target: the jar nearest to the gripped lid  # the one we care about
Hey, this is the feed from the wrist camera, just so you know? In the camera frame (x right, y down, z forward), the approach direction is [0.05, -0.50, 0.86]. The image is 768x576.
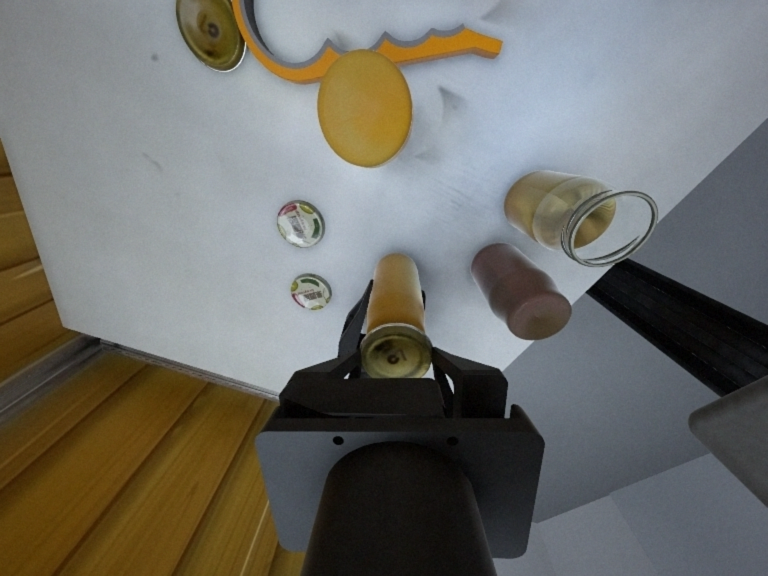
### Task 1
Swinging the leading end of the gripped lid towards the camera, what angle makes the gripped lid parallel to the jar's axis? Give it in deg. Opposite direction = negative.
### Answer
+4
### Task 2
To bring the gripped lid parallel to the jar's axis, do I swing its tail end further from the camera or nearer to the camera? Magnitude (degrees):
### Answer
Further, 4 deg
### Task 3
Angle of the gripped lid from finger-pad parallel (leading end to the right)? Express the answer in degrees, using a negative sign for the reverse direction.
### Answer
0
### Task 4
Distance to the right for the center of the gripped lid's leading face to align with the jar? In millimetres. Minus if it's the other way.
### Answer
-0.5
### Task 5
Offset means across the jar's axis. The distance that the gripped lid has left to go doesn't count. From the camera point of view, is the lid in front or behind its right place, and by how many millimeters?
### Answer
In front, 2.3 mm
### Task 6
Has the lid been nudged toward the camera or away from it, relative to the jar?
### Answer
Toward it
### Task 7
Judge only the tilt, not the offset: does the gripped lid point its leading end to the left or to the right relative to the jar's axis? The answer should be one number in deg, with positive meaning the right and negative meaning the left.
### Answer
-1
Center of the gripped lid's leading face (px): (396, 352)
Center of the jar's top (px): (395, 341)
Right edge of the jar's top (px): (423, 341)
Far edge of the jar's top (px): (395, 361)
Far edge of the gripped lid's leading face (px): (396, 379)
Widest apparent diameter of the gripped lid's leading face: 73 px
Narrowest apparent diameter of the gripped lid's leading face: 57 px
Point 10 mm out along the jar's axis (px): (395, 349)
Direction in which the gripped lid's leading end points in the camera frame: [0.03, -0.44, 0.90]
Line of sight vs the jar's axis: 43 deg
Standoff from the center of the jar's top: 15.3 mm
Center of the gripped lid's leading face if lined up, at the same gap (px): (395, 354)
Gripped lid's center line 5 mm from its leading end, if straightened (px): (396, 357)
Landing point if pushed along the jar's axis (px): (396, 339)
